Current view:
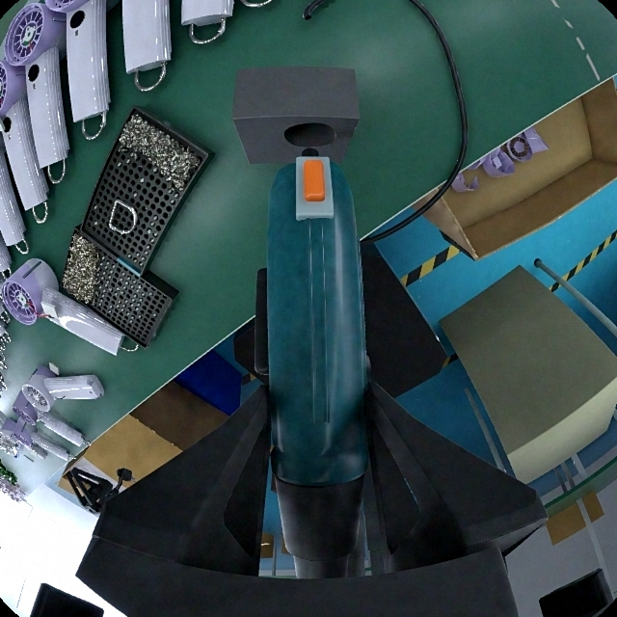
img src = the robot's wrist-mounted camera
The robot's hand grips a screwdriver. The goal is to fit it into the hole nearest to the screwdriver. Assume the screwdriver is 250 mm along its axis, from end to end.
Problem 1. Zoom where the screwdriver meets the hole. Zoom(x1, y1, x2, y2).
zoom(220, 100, 440, 320)
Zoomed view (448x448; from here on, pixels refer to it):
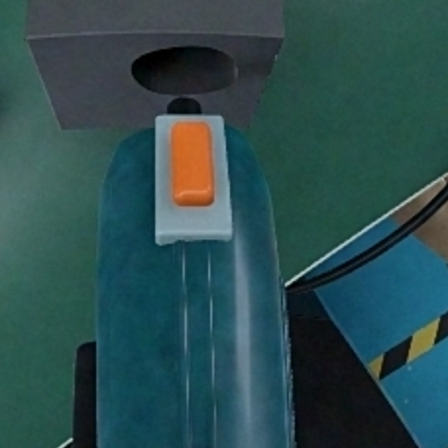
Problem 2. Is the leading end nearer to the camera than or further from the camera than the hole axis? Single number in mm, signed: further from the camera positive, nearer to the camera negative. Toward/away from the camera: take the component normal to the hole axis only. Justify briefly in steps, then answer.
Leading end at [184, 108], hole at [184, 72]
Gap along the axis ≈ 10.1 mm
Pushed straight in, it lands at [183, 75]
Its miss has a component of 3.0 px further from the camera
Scale that way ≈ 1.75 px/mm
Offset = 3.0 / 1.75 = 1.7 mm
So: 1.7
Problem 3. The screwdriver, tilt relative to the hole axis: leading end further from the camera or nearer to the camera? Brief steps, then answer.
If it were straight, the screwdriver would be seen about 64° from end-on
It's seen about 44° from end-on
Its rear end leans 64 - 44 = 20° nearer to the camera, so its leading end points further from the camera
So: further
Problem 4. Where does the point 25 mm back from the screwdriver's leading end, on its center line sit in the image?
[186, 180]
